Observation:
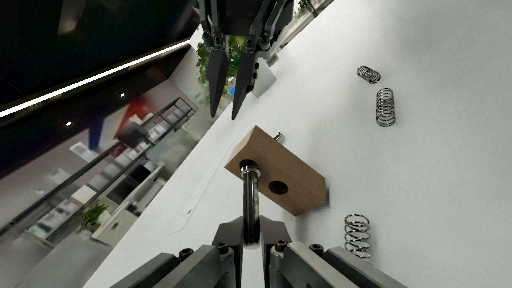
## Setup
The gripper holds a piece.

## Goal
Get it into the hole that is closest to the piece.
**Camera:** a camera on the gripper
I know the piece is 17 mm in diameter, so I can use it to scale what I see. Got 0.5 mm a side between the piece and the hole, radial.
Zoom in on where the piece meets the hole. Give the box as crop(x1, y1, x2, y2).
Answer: crop(180, 150, 290, 260)
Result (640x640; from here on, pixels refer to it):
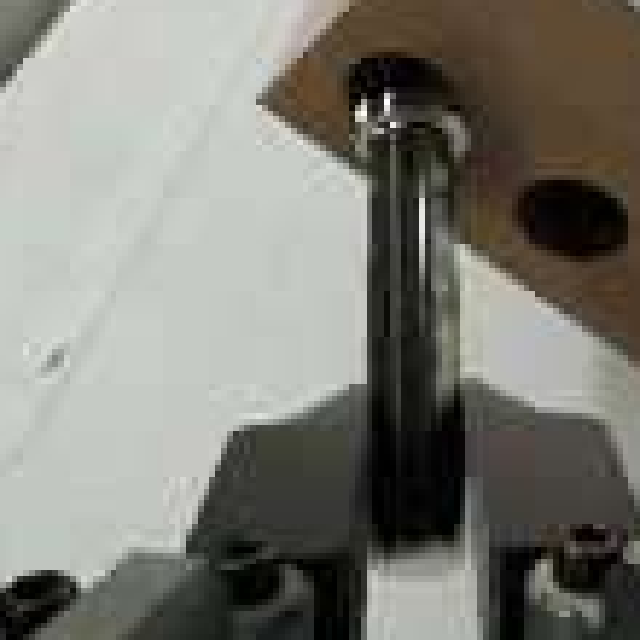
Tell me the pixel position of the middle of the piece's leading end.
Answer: (409, 121)
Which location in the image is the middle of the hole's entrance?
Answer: (402, 100)
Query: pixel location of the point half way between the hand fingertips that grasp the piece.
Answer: (417, 400)
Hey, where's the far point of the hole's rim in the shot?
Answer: (387, 139)
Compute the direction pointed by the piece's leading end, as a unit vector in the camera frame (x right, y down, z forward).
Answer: [-0.03, -0.75, 0.66]
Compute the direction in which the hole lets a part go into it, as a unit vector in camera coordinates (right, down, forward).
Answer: [0.24, -0.59, 0.77]
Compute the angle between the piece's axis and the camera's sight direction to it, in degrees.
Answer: 56.6
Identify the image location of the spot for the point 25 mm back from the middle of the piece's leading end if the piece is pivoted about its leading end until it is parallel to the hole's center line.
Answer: (356, 257)
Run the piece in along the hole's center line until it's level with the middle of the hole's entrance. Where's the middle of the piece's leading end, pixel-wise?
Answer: (417, 100)
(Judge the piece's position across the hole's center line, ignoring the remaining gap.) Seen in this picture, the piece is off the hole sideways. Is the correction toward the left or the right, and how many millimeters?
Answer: Toward the left, 2.0 mm
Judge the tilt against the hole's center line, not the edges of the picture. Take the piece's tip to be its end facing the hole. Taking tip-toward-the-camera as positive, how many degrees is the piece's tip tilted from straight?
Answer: 7.1 degrees
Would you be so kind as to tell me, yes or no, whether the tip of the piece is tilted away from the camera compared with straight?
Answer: No
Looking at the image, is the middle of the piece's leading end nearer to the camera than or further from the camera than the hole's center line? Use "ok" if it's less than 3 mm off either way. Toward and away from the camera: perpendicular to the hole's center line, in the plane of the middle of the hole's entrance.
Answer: ok
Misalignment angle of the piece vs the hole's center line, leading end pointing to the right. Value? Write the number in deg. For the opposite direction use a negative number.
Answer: -18.5
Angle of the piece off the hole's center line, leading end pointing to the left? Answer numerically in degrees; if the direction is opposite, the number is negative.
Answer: 18.5
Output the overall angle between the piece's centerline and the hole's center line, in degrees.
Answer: 19.8
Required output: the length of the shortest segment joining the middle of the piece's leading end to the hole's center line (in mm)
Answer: 2.3
